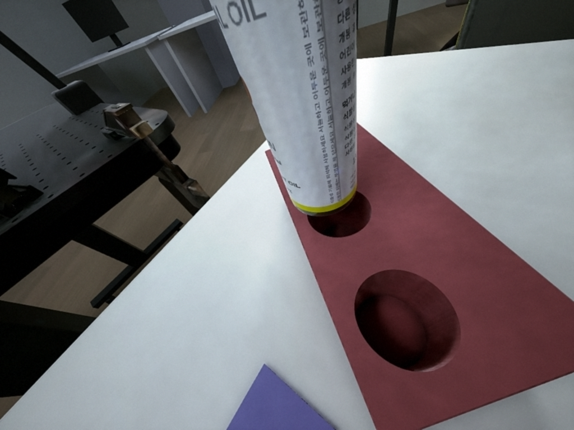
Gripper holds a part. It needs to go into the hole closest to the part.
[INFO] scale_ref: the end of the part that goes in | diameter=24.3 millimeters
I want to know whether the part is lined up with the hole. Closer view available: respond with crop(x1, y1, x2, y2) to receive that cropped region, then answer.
crop(220, 0, 530, 310)
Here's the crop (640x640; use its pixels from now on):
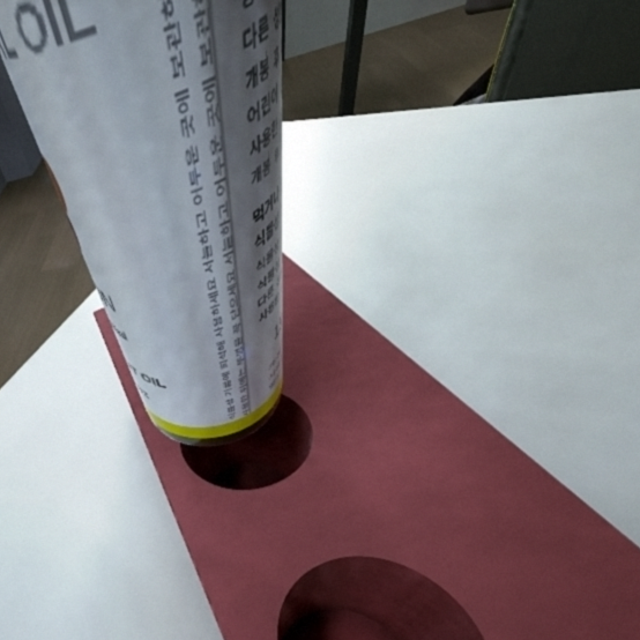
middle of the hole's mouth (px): [243, 434]
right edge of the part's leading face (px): [280, 386]
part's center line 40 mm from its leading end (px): [165, 141]
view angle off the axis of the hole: 37.2°
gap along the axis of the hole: 12.0 mm
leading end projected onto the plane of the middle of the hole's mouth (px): [218, 436]

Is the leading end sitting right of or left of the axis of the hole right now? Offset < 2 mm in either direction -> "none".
left

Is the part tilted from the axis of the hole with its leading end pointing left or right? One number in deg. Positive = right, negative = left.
0.5
